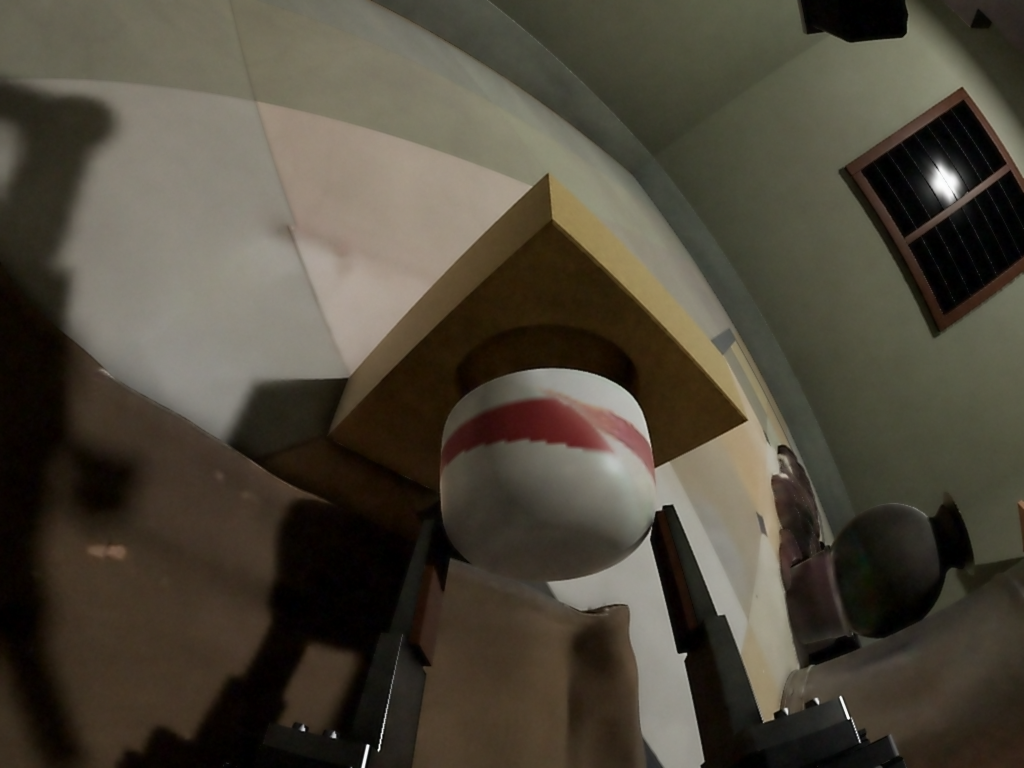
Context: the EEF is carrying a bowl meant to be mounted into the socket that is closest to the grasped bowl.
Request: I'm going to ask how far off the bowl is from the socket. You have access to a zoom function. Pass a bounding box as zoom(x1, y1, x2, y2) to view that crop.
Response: zoom(370, 210, 780, 620)
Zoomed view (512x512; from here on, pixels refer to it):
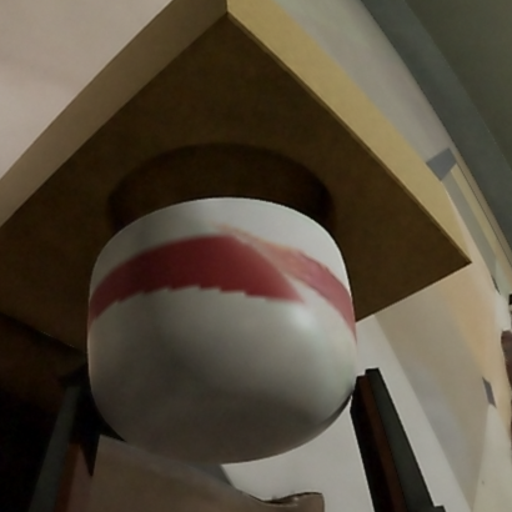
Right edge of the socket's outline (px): (335, 233)
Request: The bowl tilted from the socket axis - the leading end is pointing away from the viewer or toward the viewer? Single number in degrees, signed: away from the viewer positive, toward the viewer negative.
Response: 0
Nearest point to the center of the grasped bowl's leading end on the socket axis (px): (220, 285)
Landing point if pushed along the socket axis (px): (217, 235)
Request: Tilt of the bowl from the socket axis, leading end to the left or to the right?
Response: Left
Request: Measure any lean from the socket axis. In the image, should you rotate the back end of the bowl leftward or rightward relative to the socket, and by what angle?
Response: Leftward, 3°
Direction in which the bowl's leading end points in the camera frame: [-0.01, -0.72, 0.69]
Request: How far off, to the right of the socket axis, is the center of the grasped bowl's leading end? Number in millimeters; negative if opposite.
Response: -1
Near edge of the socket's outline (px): (218, 142)
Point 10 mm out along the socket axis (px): (219, 258)
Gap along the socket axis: 21 mm
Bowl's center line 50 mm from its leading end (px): (228, 439)
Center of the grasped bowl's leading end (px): (218, 286)
